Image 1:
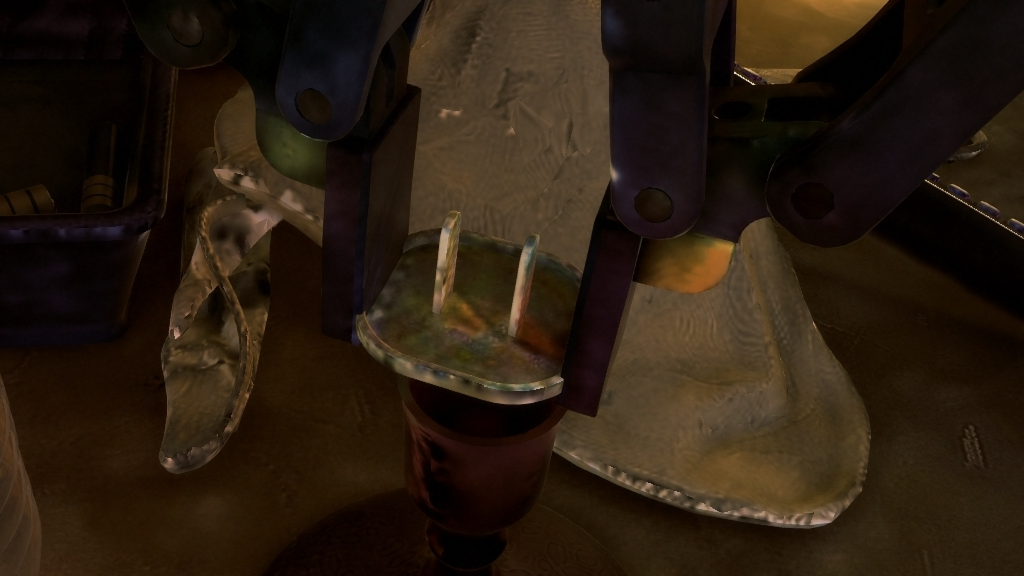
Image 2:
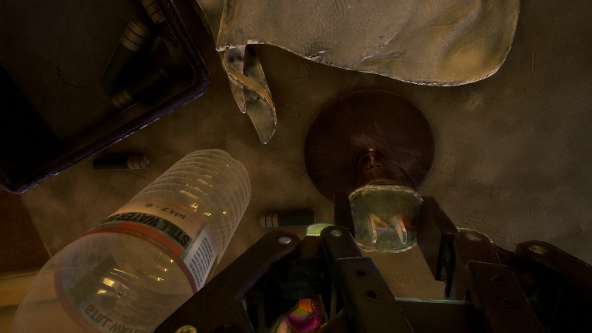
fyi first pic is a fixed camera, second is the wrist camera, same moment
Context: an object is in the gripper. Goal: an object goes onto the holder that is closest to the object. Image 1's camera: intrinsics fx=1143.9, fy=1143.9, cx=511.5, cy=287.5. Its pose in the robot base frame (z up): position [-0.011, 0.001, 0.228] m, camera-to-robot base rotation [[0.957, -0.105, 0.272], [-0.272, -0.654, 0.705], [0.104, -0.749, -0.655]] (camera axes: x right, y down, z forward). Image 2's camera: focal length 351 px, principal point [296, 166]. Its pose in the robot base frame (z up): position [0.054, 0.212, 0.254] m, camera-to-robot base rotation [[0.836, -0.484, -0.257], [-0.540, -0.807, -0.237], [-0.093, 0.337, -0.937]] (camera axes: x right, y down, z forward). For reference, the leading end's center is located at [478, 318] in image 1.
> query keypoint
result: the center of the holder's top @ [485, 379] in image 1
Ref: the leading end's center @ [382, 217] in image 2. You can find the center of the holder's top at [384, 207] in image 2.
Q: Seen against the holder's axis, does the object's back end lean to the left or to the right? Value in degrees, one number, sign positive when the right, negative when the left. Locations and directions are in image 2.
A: 1.0
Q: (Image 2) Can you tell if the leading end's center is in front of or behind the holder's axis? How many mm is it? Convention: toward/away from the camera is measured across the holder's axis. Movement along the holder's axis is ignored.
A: 1.5 mm in front
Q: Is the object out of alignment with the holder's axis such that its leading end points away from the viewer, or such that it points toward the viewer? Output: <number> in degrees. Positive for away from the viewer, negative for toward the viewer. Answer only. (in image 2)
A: -0.7
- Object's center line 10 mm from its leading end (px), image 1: [485, 272]
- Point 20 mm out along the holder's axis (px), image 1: [496, 290]
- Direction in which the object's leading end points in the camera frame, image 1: [-0.12, 0.74, 0.66]
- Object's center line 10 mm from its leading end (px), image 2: [386, 228]
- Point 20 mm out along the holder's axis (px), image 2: [390, 227]
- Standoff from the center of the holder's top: 12.4 mm
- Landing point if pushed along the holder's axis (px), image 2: [379, 206]
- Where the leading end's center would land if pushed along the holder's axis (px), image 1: [472, 372]
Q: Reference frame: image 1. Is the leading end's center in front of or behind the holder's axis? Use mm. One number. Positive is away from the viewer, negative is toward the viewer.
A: 1.2
